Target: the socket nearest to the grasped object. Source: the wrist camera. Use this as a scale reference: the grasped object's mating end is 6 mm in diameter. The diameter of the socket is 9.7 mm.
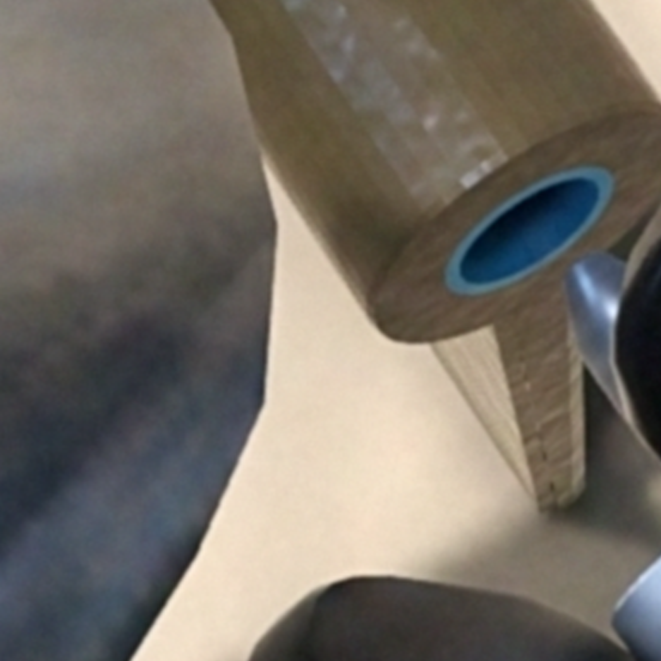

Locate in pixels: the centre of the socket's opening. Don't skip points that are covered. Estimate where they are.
(529, 232)
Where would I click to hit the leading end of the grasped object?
(581, 263)
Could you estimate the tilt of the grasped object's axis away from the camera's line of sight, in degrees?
74°
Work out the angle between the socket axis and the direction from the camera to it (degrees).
69°
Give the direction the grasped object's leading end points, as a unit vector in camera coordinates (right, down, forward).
[-0.56, -0.81, 0.14]
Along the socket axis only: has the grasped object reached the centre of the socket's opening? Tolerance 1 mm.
no
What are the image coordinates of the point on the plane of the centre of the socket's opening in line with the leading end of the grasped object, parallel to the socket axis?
(522, 176)
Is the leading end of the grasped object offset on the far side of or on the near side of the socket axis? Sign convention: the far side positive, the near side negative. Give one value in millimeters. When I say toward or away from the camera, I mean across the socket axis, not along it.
-7.5
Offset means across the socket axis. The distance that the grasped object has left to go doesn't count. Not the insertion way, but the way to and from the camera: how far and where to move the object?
7.5 mm farther from the camera
